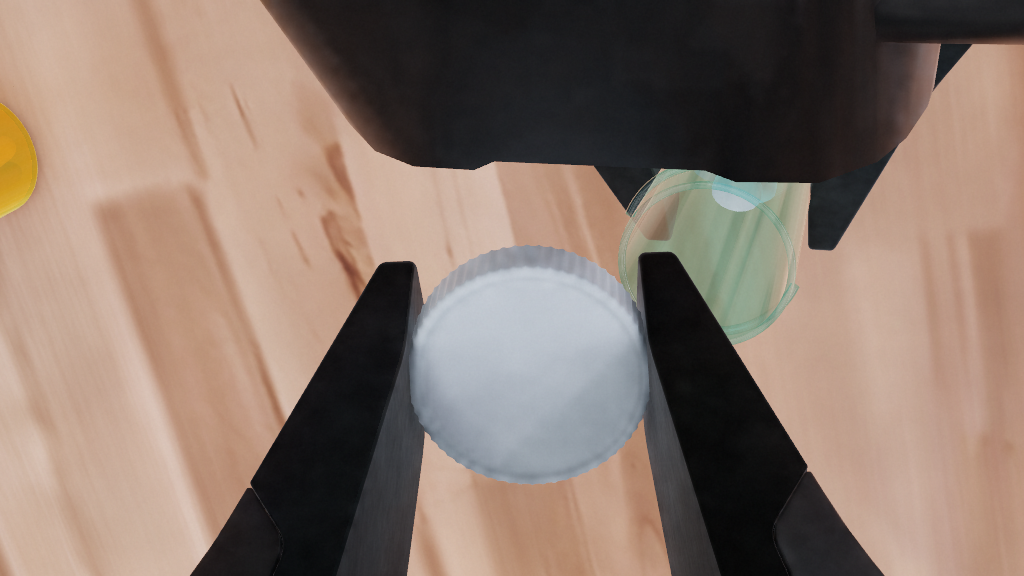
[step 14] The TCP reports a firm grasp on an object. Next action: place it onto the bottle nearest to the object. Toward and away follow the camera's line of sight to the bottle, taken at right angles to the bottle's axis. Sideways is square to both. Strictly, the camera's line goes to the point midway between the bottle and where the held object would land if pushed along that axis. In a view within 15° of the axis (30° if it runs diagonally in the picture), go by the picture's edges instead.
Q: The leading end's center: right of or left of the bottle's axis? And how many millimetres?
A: left, 14.0 mm

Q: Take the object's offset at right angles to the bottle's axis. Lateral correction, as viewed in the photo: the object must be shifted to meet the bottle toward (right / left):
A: Right

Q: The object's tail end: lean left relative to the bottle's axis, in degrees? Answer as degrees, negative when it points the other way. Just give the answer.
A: -13

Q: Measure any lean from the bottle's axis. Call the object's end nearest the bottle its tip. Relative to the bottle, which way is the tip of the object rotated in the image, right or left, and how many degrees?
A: Left, 13 degrees

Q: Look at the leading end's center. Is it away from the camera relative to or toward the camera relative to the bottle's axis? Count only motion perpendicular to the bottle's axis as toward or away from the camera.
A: away

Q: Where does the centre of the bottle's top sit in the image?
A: [704, 267]

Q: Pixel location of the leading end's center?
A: [530, 353]

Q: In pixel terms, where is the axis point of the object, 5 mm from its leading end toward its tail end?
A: [529, 374]

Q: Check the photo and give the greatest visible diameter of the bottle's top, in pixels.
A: 181 px

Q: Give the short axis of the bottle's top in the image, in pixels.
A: 164 px

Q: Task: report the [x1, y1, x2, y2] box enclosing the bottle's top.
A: [618, 182, 795, 347]

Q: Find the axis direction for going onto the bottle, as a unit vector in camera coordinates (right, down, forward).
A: [0.27, -0.37, 0.89]

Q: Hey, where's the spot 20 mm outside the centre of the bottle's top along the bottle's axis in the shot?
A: [682, 329]

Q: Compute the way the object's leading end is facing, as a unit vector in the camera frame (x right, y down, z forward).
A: [0.04, -0.40, 0.92]

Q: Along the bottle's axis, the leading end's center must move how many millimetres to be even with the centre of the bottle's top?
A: 28.2 mm

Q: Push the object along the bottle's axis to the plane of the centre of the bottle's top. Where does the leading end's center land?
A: [585, 265]

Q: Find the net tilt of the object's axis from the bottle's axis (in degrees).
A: 14°
